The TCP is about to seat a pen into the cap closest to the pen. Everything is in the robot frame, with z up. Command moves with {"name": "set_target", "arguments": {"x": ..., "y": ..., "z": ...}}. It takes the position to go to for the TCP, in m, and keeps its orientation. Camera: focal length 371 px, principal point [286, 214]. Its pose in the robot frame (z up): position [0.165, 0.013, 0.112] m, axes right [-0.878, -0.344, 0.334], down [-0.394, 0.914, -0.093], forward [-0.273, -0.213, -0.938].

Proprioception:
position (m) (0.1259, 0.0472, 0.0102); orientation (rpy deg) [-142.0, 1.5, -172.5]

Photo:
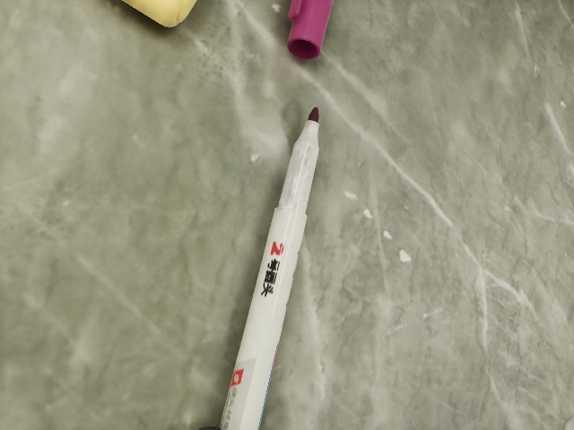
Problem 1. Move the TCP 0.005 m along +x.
{"name": "set_target", "arguments": {"x": 0.1309, "y": 0.0472, "z": 0.0102}}
